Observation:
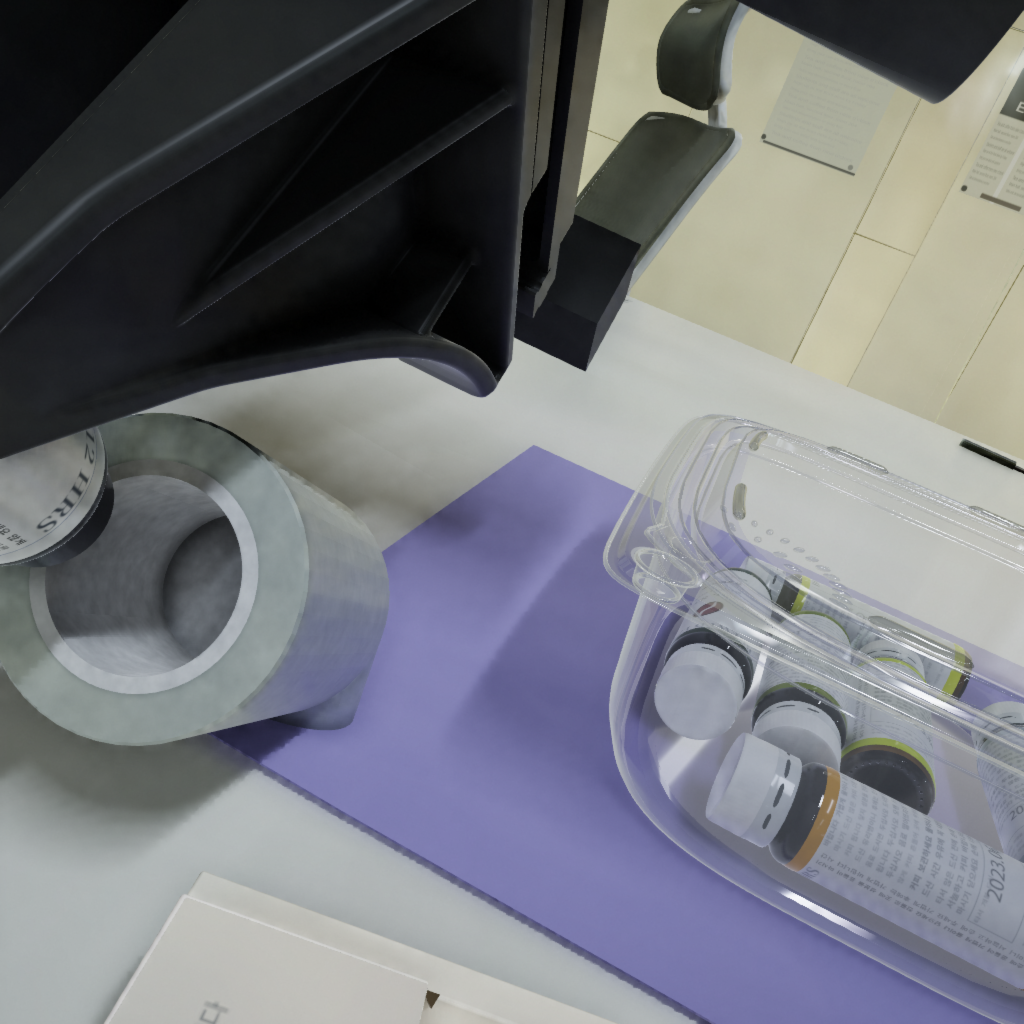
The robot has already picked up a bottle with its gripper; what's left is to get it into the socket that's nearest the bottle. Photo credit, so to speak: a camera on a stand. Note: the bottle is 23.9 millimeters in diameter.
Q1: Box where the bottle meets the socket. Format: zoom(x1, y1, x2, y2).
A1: zoom(0, 260, 610, 870)
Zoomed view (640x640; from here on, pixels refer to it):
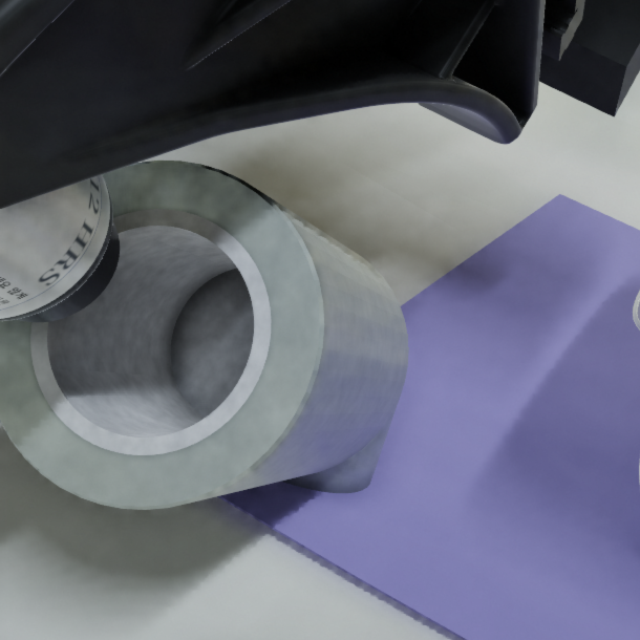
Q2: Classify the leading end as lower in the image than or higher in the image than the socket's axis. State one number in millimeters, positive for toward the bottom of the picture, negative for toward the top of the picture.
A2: -6.5
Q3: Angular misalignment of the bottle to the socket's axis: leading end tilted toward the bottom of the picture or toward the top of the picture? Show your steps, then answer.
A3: Leading end at (49, 256)
10 mm back along its center line: (11, 226)
If it were straight, that would be at (0, 243)
The difference has a component of 18.8 px toward the top of the picture
At about 8.55 px/mm, that's 18.8 / 8.55 = 2.2 mm
Its rear end leans asin(2.2 / 10) = 13° that way, so its leading end points toward the bottom of the picture
Answer: Down
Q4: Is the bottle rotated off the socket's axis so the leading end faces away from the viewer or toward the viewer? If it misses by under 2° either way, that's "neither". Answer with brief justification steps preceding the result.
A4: Leading end at (49, 256)
10 mm back along its center line: (11, 226)
If it were straight, that would be at (0, 243)
The difference has a component of 4.1 px toward the viewer
At about 8.03 px/mm, that's 4.1 / 8.03 = 0.5 mm
Its rear end leans asin(0.5 / 10) = 3° that way, so its leading end points away from the viewer
Answer: Away
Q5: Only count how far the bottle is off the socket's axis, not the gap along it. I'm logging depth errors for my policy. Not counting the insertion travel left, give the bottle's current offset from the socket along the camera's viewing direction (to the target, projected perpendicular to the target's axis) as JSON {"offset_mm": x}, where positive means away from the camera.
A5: {"offset_mm": 9.5}
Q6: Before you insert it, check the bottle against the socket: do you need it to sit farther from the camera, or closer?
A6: Closer
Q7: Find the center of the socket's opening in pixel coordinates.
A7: (150, 329)
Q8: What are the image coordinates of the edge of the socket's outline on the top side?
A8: (178, 227)
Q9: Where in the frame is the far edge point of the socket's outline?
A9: (51, 307)
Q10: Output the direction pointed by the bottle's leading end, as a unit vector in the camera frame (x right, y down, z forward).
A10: [-0.04, 0.35, 0.94]
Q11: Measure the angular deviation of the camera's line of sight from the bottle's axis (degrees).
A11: 32°
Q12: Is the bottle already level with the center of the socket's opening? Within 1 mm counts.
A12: No
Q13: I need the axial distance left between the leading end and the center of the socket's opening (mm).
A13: 12.5 mm
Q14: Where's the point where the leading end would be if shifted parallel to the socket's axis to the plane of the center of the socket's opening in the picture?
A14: (99, 270)
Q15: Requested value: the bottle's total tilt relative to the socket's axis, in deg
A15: 13°
